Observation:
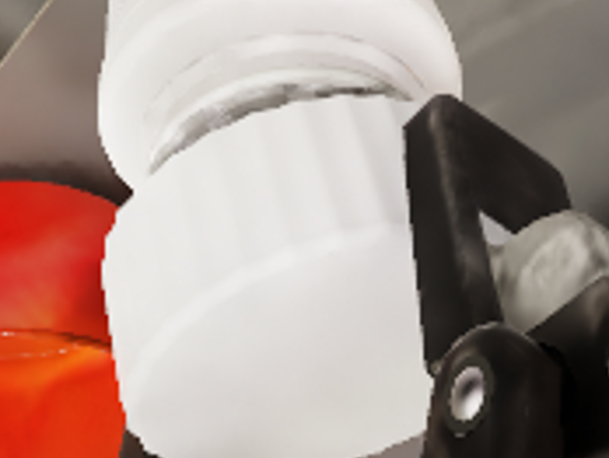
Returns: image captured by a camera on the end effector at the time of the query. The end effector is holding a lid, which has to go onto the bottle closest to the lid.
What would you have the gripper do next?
Swing the lid's tail end 7° to the left and 3° toward the viewer, pivoting on its leading end. Move the lid 1 mm to the left. Then push it straight on.
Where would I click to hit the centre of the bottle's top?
(293, 194)
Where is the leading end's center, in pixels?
(302, 232)
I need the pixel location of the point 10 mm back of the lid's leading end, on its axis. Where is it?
(322, 299)
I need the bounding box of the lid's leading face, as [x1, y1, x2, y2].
[101, 93, 488, 348]
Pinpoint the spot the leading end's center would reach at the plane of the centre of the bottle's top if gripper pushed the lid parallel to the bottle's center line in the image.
(297, 195)
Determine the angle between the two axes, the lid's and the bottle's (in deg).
8
